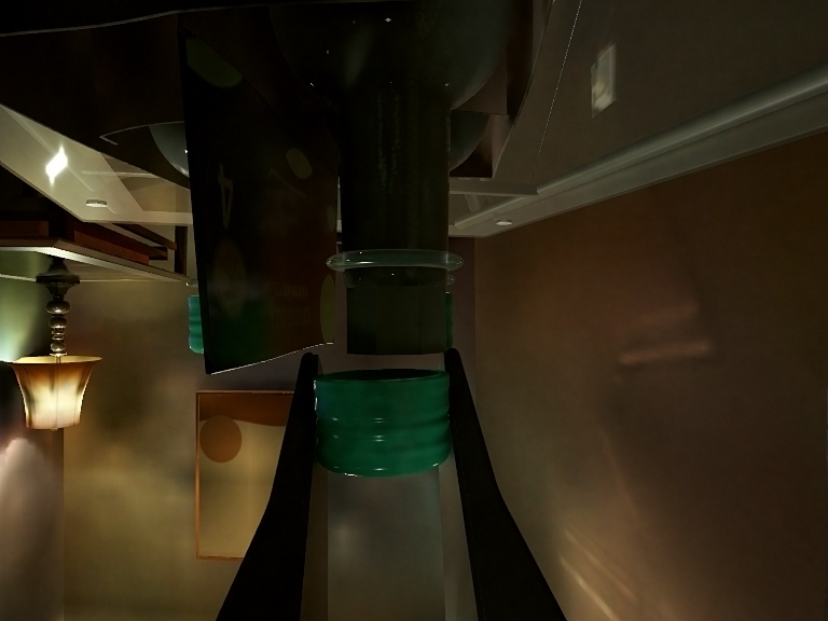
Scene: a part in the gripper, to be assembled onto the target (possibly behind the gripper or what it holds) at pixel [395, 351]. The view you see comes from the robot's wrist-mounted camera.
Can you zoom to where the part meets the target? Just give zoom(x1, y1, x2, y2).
zoom(270, 290, 480, 500)
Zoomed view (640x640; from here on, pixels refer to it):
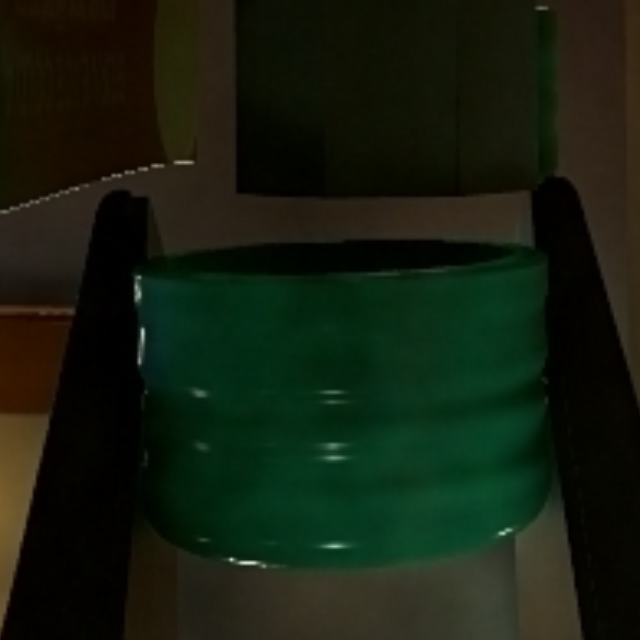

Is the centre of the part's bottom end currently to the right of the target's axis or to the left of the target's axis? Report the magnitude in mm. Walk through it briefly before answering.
Leading end at (341, 255), target at (384, 188)
Gap along the axis ≈ 3.9 mm
Pushed straight on, it lands at (341, 192)
Its miss has a component of 43.6 px to the left
Scale that way ≈ 15.79 px/mm
Offset = 43.6 / 15.79 = 2.8 mm
Answer: left, 2.8 mm
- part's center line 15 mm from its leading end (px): (347, 497)
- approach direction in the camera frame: [-0.01, -1.00, 0.01]
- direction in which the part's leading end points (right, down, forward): [-0.03, -1.00, 0.02]
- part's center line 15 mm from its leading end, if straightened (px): (343, 497)
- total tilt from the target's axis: 1°
